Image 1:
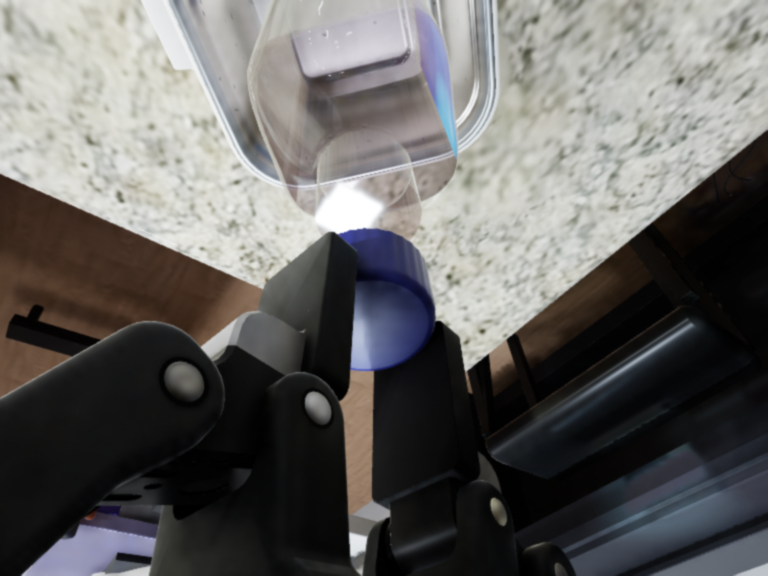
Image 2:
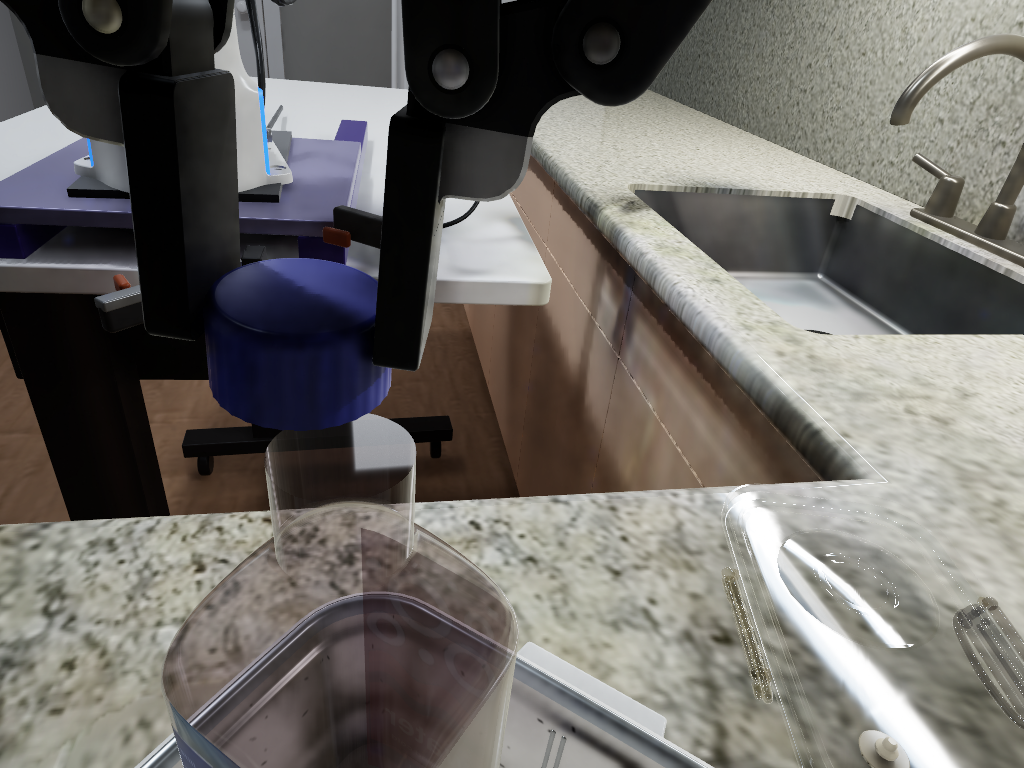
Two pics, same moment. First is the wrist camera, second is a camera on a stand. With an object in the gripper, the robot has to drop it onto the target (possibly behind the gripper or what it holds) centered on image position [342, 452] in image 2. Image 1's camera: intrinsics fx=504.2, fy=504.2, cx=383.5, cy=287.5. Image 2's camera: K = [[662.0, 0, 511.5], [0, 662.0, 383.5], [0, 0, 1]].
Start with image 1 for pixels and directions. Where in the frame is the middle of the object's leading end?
(366,282)
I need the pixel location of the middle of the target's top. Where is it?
(369,216)
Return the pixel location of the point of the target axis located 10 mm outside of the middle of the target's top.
(371,241)
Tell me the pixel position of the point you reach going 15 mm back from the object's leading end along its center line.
(369,322)
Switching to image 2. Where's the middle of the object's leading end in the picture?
(303,376)
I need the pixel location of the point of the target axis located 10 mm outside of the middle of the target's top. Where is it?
(340,404)
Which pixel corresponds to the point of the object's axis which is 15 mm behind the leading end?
(301,302)
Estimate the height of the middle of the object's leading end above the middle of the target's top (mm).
8.6 mm
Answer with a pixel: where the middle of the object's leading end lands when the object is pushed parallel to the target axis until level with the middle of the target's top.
(306,416)
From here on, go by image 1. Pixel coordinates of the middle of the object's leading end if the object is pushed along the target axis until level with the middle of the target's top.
(364,260)
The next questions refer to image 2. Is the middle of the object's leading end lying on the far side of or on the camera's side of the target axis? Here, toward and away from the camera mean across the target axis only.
Far side
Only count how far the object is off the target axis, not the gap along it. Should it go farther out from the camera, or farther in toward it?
Farther in toward the camera, 12.1 mm.
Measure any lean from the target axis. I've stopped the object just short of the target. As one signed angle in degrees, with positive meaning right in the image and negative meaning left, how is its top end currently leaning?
2°
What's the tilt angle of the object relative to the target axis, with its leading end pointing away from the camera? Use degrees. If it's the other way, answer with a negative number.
4
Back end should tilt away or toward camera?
away
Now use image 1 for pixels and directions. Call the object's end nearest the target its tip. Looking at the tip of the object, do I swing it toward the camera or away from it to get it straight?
Toward
